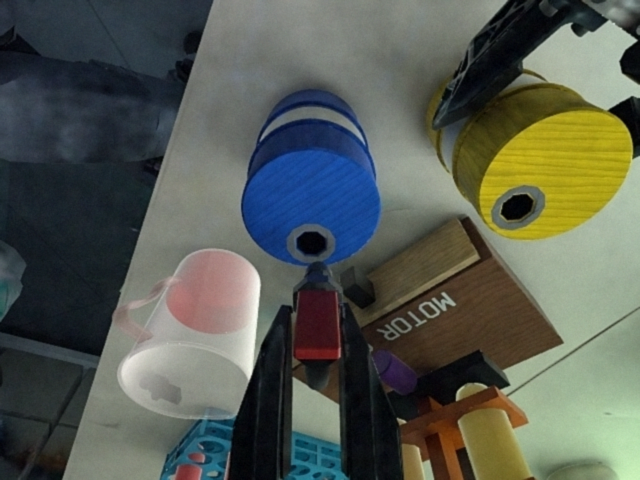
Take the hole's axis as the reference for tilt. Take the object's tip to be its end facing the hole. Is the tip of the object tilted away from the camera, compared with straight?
Yes

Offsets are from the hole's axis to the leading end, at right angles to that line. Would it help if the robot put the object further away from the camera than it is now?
No

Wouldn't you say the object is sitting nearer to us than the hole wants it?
No

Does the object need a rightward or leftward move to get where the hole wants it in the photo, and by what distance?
Leftward, 3.3 mm

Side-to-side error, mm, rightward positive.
3.3 mm

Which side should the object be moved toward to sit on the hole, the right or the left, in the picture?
left
